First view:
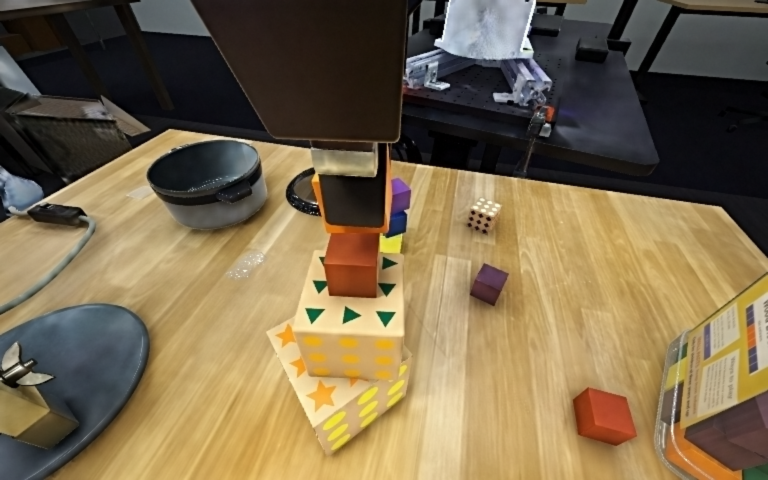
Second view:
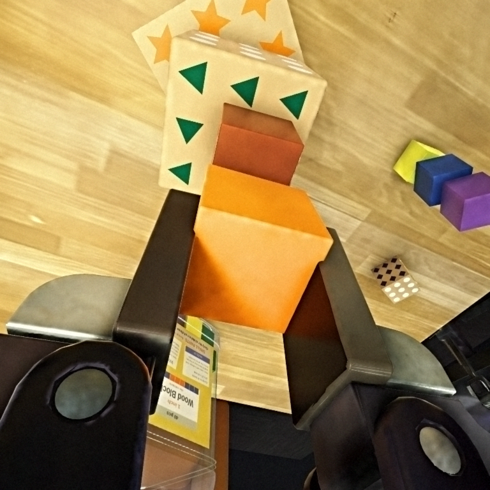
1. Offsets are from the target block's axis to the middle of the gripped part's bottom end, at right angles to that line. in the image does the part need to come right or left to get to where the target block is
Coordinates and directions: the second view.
right
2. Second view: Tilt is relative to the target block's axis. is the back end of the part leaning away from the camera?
no
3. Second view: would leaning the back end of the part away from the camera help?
yes
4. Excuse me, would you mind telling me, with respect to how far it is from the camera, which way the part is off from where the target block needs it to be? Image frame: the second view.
Too far from the camera
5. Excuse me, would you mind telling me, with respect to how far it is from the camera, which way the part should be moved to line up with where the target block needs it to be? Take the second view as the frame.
Nearer the camera
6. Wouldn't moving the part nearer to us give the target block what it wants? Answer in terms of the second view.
Yes
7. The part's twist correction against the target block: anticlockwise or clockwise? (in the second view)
The twist correction is anticlockwise.
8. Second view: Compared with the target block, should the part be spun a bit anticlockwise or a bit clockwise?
anticlockwise
